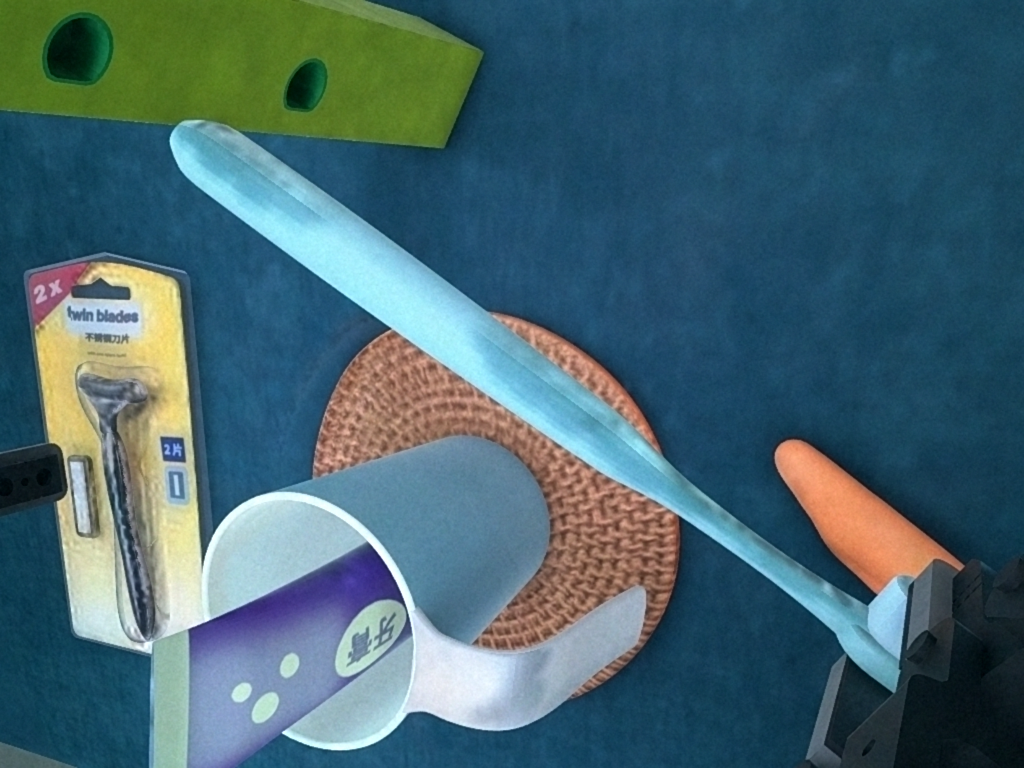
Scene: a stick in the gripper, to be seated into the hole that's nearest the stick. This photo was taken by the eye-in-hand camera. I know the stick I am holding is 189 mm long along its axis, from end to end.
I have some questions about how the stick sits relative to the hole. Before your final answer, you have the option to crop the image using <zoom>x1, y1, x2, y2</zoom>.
<zoom>0, 0, 440, 440</zoom>
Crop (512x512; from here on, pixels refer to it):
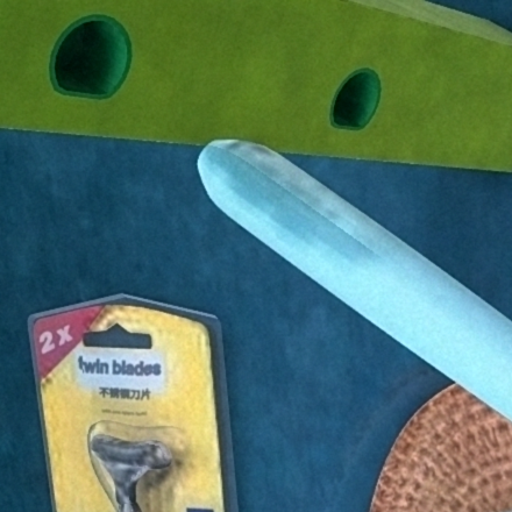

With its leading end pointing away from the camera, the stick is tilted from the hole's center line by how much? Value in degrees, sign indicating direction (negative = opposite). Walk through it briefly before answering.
If it were straight, the stick would be seen about 50° from end-on
It's seen about 60° from end-on
Its tail end leans 60 - 50 = 10° farther from the camera, so its leading end points closer to the camera
Answer: -10

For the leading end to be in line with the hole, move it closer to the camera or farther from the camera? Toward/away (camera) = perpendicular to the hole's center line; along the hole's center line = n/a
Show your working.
Leading end at (211, 156), hole at (91, 61)
Gap along the axis ≈ 29.7 mm
Pushed straight in, it lands at (98, 84)
Its miss has a component of 17.5 px farther from the camera
Scale that way ≈ 4.43 px/mm
Offset = 17.5 / 4.43 = 4.0 mm
Answer: closer

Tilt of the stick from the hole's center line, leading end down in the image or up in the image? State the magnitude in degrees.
up, 3°

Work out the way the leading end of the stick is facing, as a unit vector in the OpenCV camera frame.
[-0.80, -0.58, 0.13]

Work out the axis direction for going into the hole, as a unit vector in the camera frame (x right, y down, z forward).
[-0.80, -0.52, 0.30]

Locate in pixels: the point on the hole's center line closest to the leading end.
(206, 134)

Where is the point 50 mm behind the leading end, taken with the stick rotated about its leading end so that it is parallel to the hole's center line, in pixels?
(424, 292)

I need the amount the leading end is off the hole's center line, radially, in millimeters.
4.8 mm
